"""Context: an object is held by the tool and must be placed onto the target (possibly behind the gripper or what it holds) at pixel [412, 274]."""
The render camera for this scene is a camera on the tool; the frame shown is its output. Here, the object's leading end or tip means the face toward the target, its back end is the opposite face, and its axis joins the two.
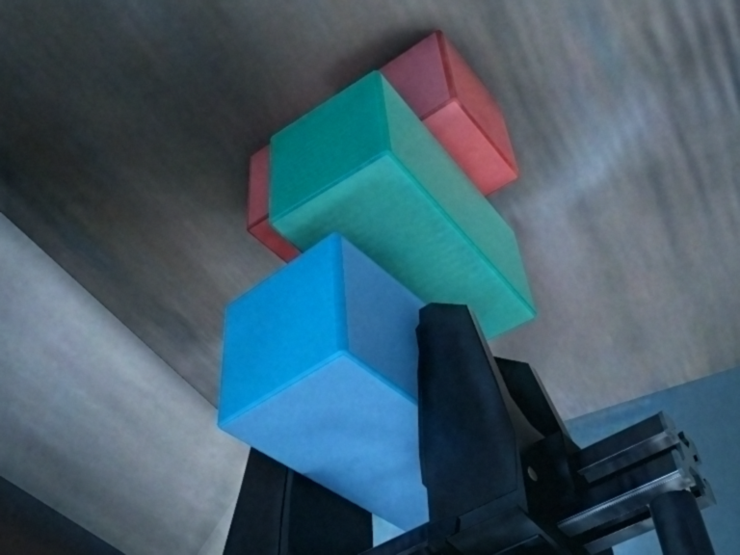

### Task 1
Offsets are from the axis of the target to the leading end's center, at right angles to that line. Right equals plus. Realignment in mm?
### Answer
8 mm

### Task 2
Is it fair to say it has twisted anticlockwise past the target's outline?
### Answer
Yes

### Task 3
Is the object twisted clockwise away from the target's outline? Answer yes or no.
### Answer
No

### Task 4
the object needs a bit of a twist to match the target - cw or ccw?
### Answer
cw

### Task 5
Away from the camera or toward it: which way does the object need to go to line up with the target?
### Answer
toward

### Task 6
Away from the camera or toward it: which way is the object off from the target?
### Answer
away

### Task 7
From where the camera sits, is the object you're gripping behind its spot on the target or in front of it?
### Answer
Behind
